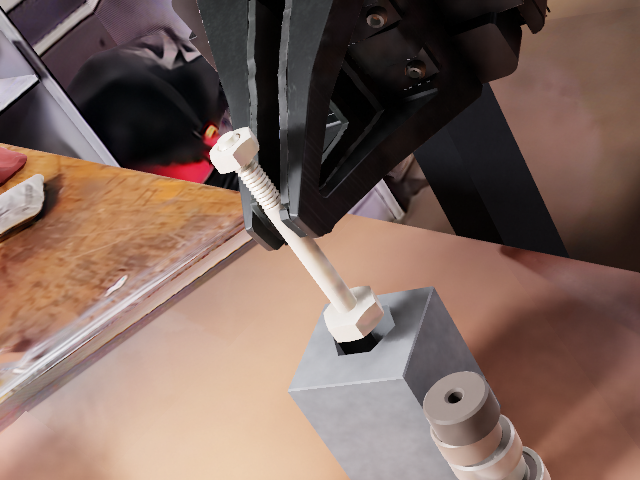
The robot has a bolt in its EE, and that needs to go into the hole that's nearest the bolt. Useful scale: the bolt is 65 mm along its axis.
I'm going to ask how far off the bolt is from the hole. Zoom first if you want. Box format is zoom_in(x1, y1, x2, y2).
zoom_in(140, 100, 500, 460)
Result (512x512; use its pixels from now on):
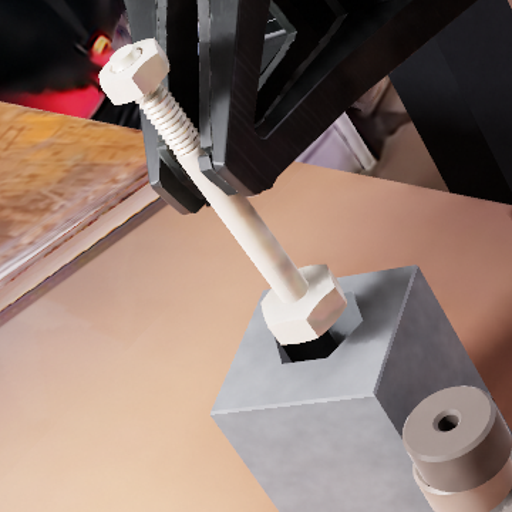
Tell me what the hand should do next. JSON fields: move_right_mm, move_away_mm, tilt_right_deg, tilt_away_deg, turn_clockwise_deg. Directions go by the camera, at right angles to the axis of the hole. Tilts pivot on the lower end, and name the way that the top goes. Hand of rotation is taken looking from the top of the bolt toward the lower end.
{"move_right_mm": -0.3, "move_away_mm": 7.7, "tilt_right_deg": 3, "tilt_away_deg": -1, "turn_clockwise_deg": 0}
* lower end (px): (312,315)
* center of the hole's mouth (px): (317,327)
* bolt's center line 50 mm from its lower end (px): (170,121)
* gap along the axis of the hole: 8.4 mm
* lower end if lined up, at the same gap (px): (298,297)
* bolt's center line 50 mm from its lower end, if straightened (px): (185,113)
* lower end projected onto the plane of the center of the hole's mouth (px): (331,345)
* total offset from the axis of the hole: 7.7 mm
